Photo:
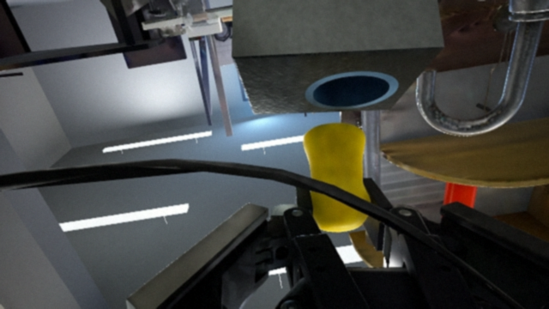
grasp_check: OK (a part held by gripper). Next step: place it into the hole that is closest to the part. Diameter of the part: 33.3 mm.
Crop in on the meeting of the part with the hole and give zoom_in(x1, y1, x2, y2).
zoom_in(210, 40, 460, 290)
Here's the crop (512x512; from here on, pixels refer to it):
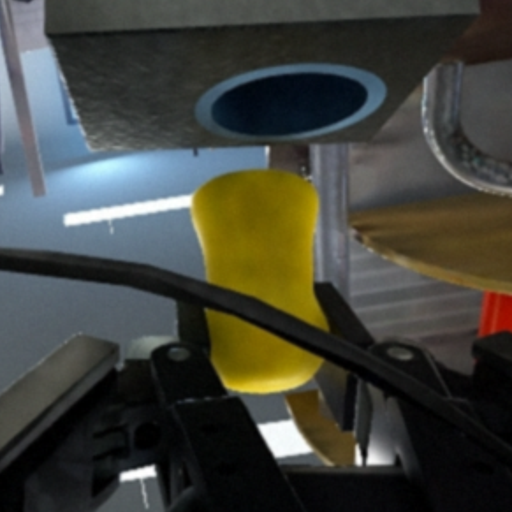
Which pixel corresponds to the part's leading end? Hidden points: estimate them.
(251, 194)
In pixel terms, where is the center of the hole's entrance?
(286, 107)
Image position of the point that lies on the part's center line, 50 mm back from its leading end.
(265, 384)
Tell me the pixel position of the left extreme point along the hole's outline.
(209, 115)
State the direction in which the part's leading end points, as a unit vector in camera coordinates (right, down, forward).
[0.01, -0.93, 0.37]
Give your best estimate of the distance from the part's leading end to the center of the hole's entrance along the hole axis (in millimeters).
11.4 mm
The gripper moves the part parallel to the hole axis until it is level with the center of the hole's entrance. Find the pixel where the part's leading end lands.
(249, 154)
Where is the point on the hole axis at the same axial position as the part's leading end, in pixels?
(289, 155)
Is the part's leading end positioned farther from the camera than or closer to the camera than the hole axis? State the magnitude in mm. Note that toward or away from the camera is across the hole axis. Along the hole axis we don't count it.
Farther, 29.2 mm
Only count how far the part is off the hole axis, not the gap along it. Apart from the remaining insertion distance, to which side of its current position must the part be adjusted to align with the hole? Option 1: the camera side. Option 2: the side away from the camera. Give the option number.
1
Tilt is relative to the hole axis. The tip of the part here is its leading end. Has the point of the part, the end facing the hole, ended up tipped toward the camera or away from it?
Away from it
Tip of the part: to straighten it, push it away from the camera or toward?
Toward
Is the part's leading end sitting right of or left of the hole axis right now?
Left
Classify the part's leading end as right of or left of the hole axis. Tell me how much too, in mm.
Left, 9.6 mm
